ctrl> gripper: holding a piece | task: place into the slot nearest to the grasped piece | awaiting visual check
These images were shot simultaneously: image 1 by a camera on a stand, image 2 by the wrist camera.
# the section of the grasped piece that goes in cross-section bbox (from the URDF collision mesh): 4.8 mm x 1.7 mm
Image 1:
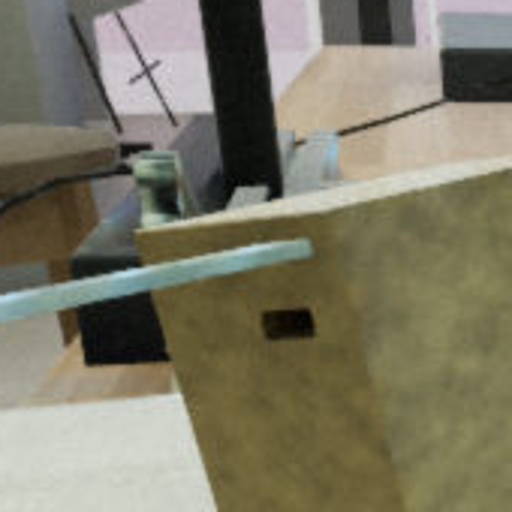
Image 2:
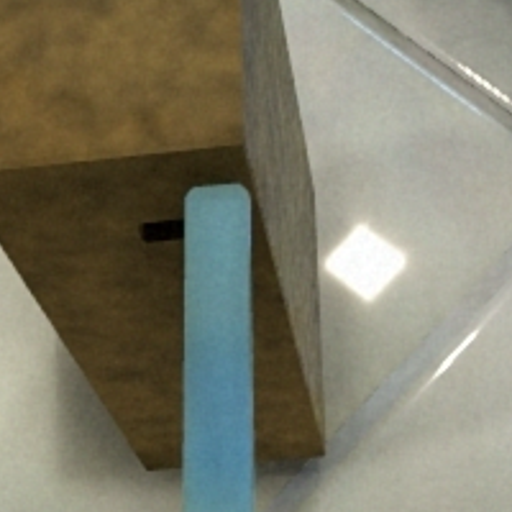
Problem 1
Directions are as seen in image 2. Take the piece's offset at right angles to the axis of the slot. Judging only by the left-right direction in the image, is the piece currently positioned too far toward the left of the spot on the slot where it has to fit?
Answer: No
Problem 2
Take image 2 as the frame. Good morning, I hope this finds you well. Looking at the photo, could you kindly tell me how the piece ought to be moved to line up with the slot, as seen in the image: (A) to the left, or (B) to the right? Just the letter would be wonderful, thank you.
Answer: A
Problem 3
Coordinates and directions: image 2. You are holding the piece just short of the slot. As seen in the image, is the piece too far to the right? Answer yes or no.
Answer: Yes
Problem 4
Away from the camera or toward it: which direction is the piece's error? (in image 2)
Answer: Toward the camera.
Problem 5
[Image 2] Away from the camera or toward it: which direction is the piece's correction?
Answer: Away from the camera.
